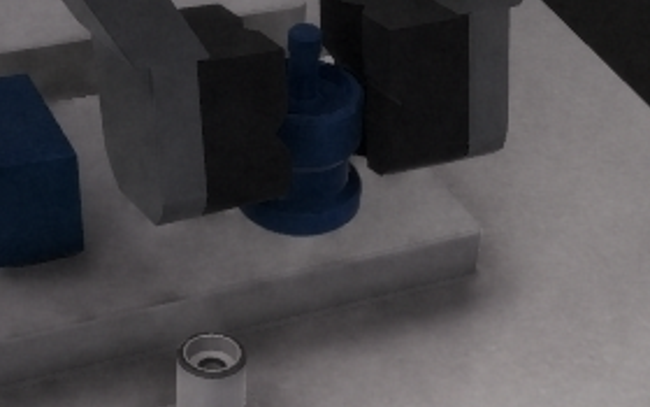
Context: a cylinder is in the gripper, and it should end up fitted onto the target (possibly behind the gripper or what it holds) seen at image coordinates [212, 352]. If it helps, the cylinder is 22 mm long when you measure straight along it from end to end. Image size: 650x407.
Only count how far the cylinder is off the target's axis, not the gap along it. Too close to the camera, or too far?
Too far.
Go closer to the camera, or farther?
Closer.
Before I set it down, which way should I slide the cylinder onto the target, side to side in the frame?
Left
